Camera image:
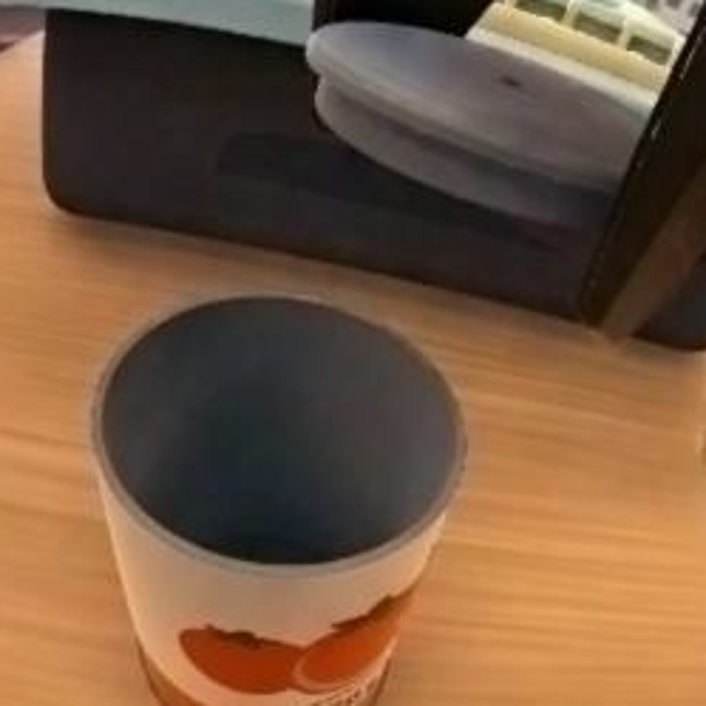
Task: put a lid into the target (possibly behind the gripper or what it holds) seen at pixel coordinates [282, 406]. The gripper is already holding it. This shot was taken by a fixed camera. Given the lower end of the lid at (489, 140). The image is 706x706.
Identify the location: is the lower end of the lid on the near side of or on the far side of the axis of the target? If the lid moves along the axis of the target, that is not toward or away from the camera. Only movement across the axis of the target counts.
far side

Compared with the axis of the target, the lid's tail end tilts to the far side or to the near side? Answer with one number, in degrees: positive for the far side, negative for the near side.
2

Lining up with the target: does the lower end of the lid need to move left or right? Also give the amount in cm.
left, 1.5 cm

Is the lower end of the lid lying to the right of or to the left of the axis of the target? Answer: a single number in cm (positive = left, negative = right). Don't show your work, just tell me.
-1.5
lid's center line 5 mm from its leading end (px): (505, 102)
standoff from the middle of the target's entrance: 2.9 cm
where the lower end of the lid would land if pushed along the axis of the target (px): (419, 333)
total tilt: 2°
